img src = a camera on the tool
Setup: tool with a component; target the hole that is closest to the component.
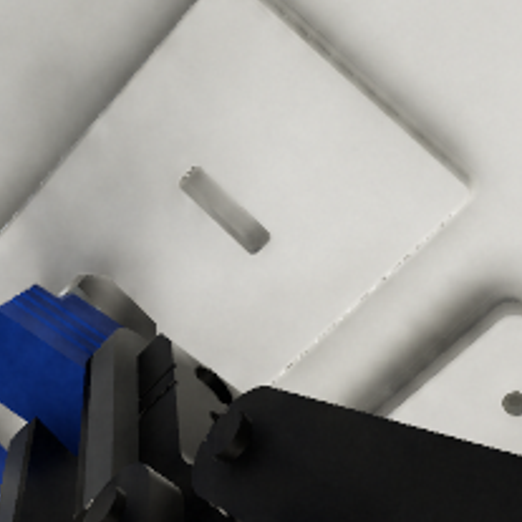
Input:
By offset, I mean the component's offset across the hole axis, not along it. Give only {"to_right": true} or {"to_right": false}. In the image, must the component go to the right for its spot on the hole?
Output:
{"to_right": true}
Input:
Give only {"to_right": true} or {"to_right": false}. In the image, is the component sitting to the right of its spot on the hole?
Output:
{"to_right": false}
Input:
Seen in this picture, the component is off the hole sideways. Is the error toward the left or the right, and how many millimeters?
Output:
Toward the left, 2 mm
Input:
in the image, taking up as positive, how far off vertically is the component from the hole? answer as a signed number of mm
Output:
-2 mm
